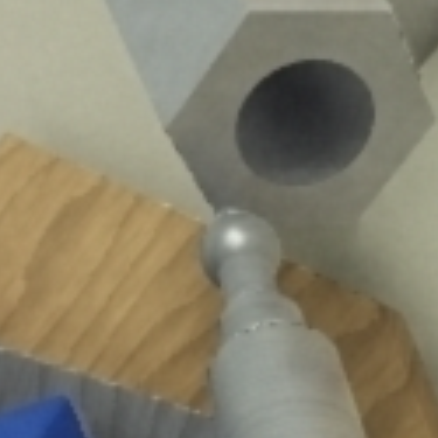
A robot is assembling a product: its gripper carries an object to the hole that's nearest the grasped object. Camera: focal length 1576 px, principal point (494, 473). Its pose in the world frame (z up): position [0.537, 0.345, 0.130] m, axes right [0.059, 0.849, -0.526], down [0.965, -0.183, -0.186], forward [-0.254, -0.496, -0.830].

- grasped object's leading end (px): (229, 215)
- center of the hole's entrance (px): (306, 124)
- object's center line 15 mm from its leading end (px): (266, 347)
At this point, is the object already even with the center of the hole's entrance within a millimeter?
yes
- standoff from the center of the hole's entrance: 0.3 mm
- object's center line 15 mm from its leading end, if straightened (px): (288, 340)
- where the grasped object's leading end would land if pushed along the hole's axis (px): (228, 213)
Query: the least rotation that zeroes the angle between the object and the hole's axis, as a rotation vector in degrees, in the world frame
[-3, 2, 5]
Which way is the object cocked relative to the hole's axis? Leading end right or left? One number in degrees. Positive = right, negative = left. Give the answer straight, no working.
6
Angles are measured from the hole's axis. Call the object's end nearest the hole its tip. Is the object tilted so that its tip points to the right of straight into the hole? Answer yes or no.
yes
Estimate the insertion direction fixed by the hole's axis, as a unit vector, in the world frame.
[-0.83, -0.51, -0.21]
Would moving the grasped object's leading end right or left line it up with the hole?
right
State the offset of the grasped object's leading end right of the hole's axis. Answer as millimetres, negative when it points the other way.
-8.0
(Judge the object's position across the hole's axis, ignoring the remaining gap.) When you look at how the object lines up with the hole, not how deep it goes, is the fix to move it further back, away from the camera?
No
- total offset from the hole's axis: 8.9 mm
